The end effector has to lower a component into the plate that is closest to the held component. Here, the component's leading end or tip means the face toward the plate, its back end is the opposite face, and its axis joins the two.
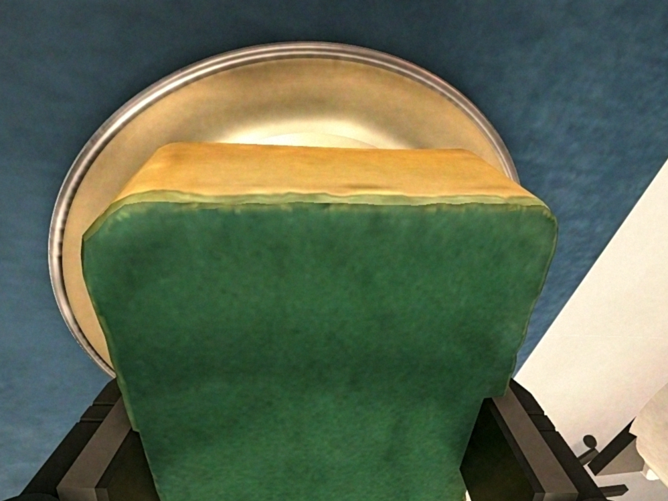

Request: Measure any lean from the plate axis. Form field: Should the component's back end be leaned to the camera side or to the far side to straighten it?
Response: The back end should be leaned 5° to the far side.
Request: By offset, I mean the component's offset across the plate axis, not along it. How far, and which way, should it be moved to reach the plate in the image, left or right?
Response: 2 mm right
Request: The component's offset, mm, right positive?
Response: -2 mm
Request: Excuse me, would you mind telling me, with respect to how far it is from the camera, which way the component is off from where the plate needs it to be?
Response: Too near the camera
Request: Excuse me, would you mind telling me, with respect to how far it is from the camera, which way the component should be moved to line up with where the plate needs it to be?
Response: Farther from the camera
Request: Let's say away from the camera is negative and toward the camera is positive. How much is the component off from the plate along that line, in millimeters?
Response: +1 mm
